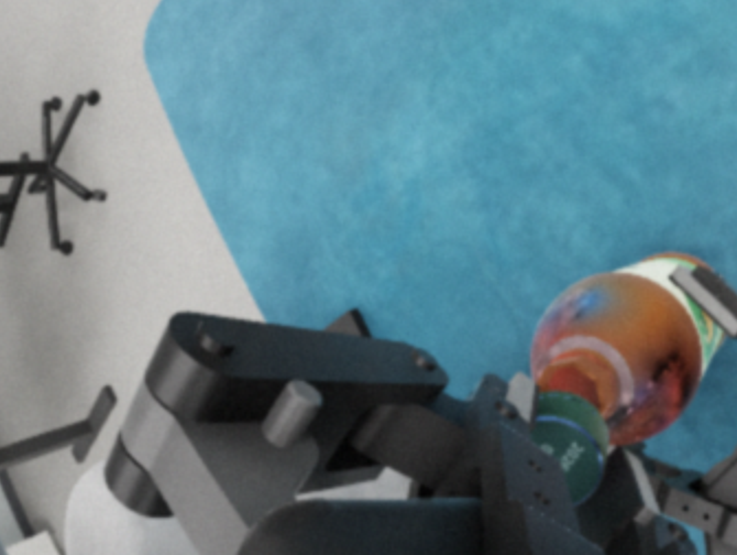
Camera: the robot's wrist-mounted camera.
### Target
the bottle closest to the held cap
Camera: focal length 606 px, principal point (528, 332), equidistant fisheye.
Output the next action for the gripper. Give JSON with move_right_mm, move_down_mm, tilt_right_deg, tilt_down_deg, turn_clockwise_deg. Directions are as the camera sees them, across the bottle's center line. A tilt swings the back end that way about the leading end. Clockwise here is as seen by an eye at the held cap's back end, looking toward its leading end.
{"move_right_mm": -2.1, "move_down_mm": -6.7, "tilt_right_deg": -12, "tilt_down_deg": -6, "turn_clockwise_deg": 0}
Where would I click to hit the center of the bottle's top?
(568, 398)
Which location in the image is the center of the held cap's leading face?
(557, 437)
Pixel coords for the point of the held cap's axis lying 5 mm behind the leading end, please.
(555, 446)
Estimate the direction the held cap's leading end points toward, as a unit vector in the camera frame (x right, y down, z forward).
[0.17, -0.30, 0.94]
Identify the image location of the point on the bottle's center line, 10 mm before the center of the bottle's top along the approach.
(556, 408)
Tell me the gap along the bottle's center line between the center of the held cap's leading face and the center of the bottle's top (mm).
15
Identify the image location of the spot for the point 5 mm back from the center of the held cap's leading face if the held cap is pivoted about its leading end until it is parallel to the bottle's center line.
(551, 443)
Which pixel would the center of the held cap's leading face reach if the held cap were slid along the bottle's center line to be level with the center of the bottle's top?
(574, 421)
